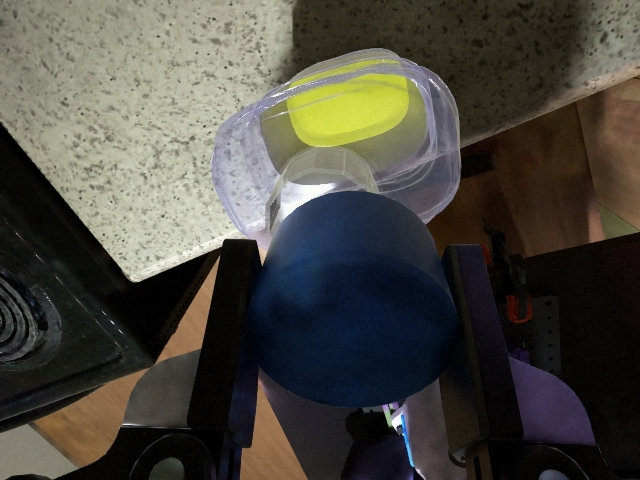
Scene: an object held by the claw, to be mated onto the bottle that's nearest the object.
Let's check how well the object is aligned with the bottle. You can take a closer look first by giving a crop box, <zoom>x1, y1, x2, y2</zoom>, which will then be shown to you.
<zoom>200, 90, 480, 370</zoom>
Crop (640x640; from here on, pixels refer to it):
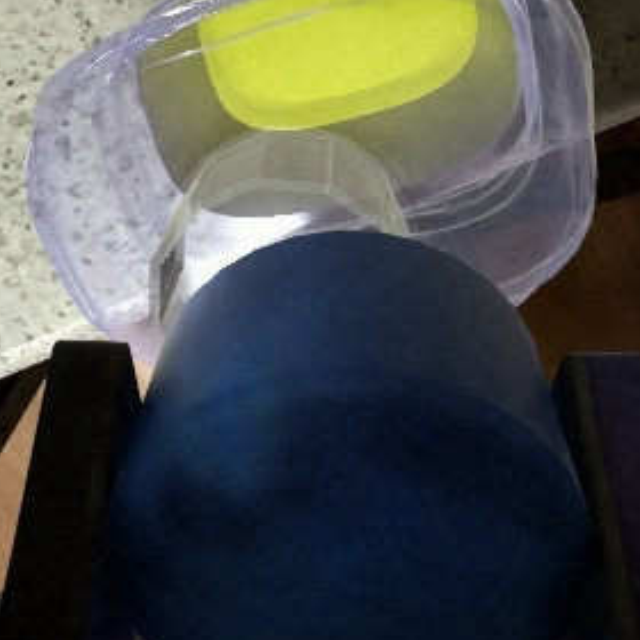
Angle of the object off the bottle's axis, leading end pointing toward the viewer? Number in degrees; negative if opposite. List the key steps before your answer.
If it were straight, the object would be seen about 31° from end-on
It's seen about 36° from end-on
Its tail end leans 36 - 31 = 5° away from the viewer, so its leading end points toward the viewer
Answer: 5
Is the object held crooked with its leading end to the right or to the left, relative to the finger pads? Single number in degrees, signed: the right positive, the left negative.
2
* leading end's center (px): (345, 398)
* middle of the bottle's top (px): (281, 307)
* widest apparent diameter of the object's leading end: 381 px
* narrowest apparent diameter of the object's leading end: 313 px
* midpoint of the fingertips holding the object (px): (340, 389)
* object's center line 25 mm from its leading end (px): (345, 567)
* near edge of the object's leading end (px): (363, 223)
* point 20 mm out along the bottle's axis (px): (270, 383)
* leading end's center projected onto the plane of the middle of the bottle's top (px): (345, 309)
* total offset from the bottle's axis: 8.5 mm
